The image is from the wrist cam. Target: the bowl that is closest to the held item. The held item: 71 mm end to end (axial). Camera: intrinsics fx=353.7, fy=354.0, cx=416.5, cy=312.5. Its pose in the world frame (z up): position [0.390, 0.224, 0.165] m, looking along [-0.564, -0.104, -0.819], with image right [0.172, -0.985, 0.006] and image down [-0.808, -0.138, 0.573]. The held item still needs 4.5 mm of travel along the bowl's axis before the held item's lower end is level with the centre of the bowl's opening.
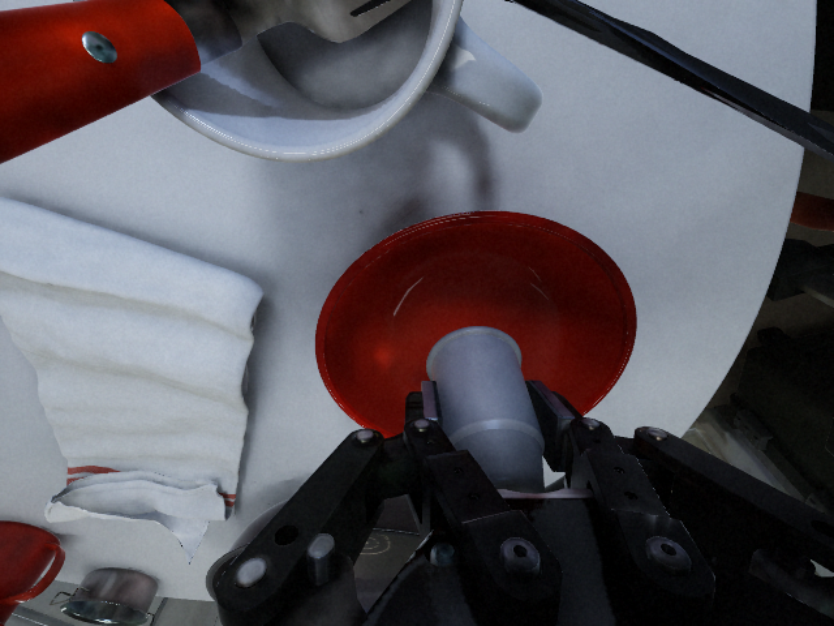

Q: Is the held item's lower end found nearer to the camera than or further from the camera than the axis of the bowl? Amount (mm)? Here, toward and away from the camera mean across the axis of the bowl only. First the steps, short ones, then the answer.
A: Leading end at (473, 361), bowl at (473, 364)
Gap along the axis ≈ 4.5 mm
Pushed straight in, it lands at (471, 355)
Its miss has a component of 9.3 px nearer to the camera
Scale that way ≈ 1.43 px/mm
Offset = 9.3 / 1.43 = 6.5 mm
=> Nearer, 6.5 mm

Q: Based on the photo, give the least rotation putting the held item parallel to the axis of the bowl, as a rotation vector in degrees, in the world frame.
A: [0, 0, 0]

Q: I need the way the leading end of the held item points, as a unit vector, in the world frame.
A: [-0.01, 0.01, -1.00]

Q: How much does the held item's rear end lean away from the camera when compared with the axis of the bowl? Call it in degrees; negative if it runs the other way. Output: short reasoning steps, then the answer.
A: If it were straight, the held item would be seen about 44° from end-on
It's seen about 43° from end-on
Its rear end leans 44 - 43 = 1° nearer to the camera, so its leading end points further from the camera
=> -1

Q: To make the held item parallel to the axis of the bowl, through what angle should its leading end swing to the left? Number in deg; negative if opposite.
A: -1

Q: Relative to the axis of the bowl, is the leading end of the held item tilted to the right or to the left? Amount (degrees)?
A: Left, 1 degree

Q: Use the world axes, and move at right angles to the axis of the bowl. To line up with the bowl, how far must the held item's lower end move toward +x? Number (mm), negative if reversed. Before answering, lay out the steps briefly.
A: Move to the right ≈ -0.2 mm, along [0.39, -0.92, 0.00]
Move further from the camera ≈ 6.5 mm, along [-0.92, -0.39, 0.00]
x: -0.2 × 0.39 + 6.5 × -0.92 = -6.1 mm
=> -6.1

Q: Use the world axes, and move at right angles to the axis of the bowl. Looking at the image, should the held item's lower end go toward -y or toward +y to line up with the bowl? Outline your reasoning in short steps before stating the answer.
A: Move to the right ≈ -0.2 mm, along [0.39, -0.92, 0.00]
Move further from the camera ≈ 6.5 mm, along [-0.92, -0.39, 0.00]
y: -0.2 × -0.92 + 6.5 × -0.39 = -2.4 mm
=> -y

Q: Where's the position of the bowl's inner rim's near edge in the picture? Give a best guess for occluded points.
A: (446, 227)

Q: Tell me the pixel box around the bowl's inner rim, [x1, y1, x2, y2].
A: [324, 223, 627, 452]

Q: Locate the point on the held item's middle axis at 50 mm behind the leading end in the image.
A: (492, 450)

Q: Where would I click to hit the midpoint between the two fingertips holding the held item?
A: (477, 398)
